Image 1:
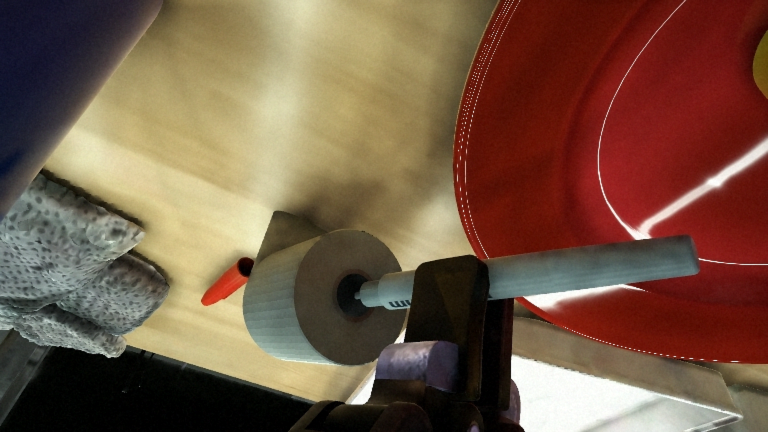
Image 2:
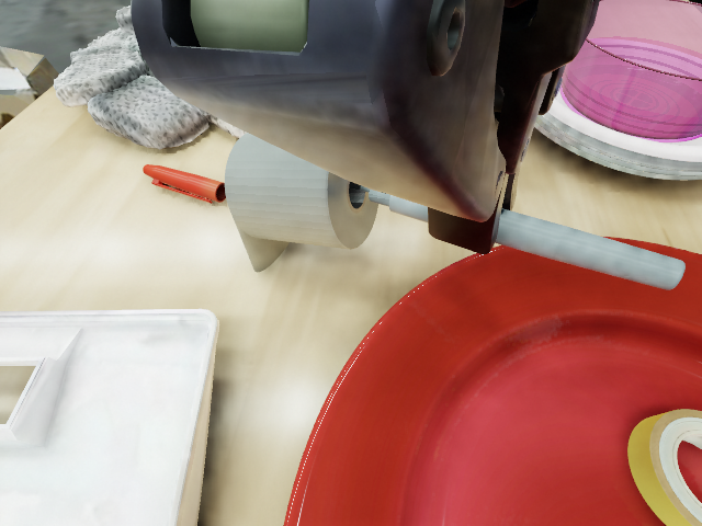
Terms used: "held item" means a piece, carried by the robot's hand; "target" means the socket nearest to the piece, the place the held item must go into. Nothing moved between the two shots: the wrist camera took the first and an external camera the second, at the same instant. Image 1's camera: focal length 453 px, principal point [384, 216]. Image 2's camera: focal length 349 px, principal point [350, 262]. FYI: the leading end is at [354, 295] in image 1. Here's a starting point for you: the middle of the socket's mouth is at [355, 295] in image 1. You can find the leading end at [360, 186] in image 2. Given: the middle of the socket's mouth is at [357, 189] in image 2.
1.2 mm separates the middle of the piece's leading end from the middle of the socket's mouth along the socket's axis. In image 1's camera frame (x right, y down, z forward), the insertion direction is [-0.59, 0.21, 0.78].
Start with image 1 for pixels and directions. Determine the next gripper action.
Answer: Swing the piece's tail end 13° closer to the camera, pivoting on its leading end. Then push it straight in.
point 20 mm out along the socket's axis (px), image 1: [388, 290]
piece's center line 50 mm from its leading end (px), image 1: [476, 280]
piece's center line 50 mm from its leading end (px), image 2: [482, 221]
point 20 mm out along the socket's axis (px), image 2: [404, 191]
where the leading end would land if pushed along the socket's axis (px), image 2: [357, 186]
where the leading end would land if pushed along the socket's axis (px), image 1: [353, 296]
